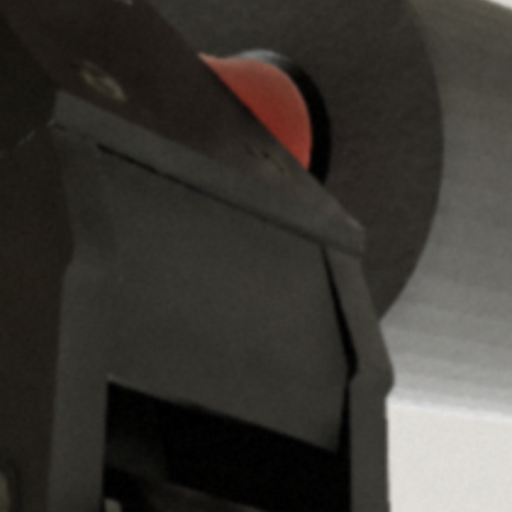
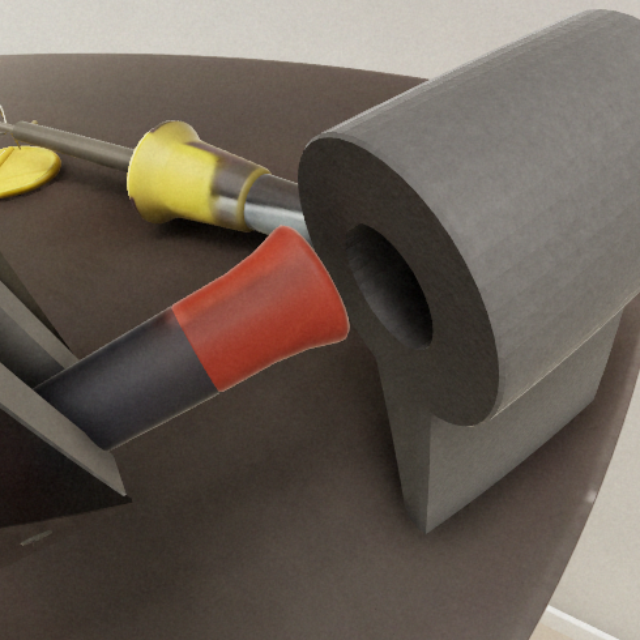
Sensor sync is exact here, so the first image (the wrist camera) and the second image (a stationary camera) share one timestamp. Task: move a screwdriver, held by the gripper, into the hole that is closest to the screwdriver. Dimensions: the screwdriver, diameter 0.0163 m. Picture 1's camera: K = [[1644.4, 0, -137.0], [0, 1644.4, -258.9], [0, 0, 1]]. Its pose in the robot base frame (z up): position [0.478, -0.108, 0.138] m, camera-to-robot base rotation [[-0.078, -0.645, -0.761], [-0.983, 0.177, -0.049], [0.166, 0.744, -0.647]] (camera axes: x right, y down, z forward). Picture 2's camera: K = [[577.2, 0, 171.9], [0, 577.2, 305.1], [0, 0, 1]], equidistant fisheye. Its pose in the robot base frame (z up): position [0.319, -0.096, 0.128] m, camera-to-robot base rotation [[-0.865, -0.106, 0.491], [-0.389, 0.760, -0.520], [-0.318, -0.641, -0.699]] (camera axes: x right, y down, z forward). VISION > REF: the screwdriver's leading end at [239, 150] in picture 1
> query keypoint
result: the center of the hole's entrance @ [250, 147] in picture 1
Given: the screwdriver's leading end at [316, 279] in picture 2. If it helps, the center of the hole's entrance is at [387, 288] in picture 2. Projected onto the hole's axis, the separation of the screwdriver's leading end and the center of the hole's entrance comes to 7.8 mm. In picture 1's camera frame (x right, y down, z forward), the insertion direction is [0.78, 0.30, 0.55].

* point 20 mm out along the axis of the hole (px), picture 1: [104, 109]
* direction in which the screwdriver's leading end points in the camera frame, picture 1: [0.75, 0.39, 0.54]
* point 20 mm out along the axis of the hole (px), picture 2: [255, 367]
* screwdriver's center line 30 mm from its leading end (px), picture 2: [108, 397]
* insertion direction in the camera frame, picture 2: [0.87, -0.49, 0.05]
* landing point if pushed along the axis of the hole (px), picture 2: [366, 250]
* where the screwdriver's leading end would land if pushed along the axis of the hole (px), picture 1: [294, 164]
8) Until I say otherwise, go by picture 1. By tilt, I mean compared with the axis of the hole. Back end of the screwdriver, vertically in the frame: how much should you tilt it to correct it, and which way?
5°, down
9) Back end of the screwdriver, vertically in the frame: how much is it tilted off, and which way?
5°, up
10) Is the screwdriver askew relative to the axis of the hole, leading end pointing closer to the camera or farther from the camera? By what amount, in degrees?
0 degrees
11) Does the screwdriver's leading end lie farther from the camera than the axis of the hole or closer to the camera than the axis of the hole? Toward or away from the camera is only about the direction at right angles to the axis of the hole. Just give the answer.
closer
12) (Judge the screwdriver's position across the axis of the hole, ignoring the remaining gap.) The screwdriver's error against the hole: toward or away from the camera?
Toward
